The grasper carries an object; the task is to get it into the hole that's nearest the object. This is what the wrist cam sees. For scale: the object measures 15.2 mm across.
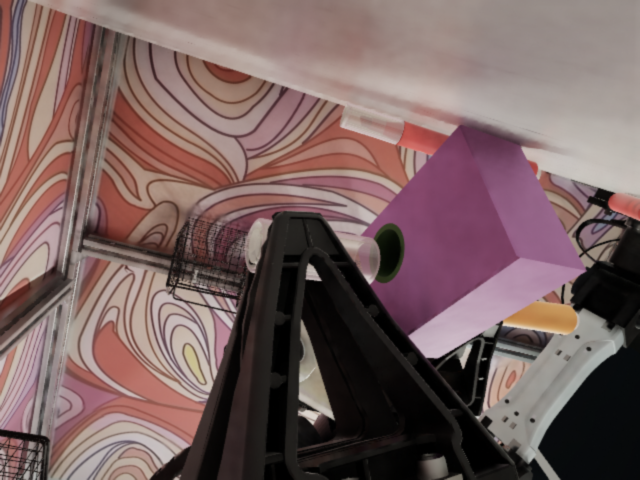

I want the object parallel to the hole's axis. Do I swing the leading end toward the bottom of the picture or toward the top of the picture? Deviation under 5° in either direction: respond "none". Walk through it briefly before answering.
Leading end at [366, 261]
30 mm back along its center line: [276, 248]
If it were straight, that would be at [275, 247]
The difference has a component of 1.0 px toward the bottom of the picture
At about 3.58 px/mm, that's 1.0 / 3.58 = 0.3 mm
Its rear end leans asin(0.3 / 30) = 1° that way, so its leading end points toward the top of the picture
Answer: none
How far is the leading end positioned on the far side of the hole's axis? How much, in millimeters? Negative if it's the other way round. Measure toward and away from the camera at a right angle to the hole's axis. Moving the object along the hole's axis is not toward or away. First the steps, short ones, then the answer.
Leading end at [366, 261], hole at [385, 253]
Gap along the axis ≈ 12.0 mm
Pushed straight in, it lands at [397, 267]
Its miss has a component of 14.0 px nearer to the camera
Scale that way ≈ 1.76 px/mm
Offset = 14.0 / 1.76 = 8.0 mm
Answer: -8.0
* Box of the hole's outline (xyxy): [372, 229, 400, 277]
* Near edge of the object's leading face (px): [380, 264]
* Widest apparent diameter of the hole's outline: 48 px
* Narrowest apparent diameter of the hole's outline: 27 px
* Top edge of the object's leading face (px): [369, 237]
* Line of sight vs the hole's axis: 56°
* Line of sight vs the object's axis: 57°
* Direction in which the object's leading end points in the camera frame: [0.88, 0.15, 0.45]
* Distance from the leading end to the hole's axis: 8.9 mm
